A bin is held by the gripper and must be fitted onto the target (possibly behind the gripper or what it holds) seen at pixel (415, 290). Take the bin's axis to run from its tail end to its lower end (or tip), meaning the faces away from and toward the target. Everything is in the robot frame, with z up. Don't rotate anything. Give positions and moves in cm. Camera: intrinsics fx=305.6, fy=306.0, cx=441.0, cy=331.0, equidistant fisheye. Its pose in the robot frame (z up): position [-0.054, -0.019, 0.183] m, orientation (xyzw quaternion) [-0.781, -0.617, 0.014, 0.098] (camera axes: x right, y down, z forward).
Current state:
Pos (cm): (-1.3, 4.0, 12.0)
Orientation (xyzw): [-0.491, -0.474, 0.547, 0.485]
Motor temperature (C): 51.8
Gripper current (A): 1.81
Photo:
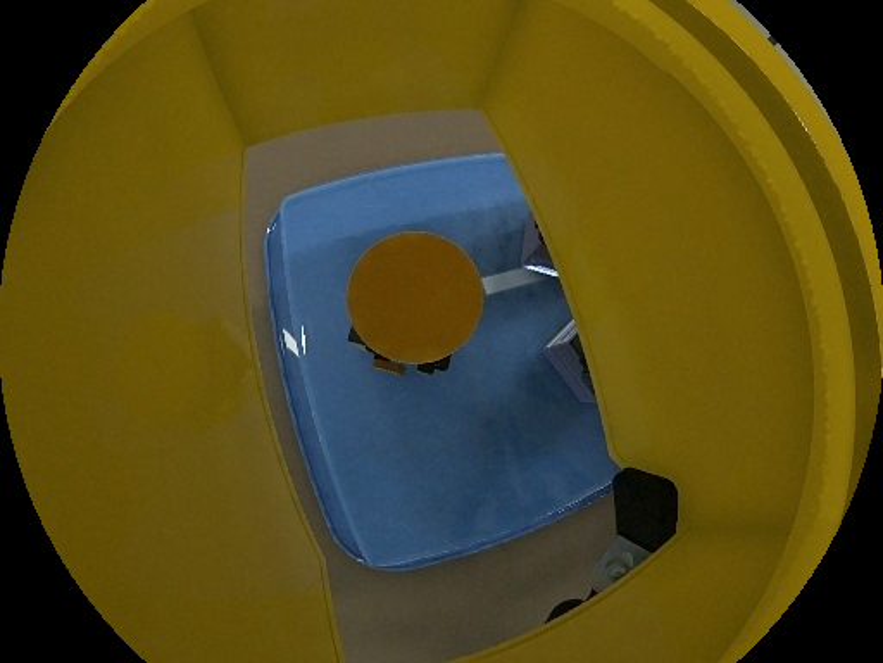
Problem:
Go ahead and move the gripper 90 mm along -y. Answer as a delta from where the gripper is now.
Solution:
(0.0, -9.0, 0.0)

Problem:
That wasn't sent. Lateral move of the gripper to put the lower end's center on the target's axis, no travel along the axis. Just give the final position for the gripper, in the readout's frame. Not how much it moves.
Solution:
(-0.7, 4.1, 12.0)
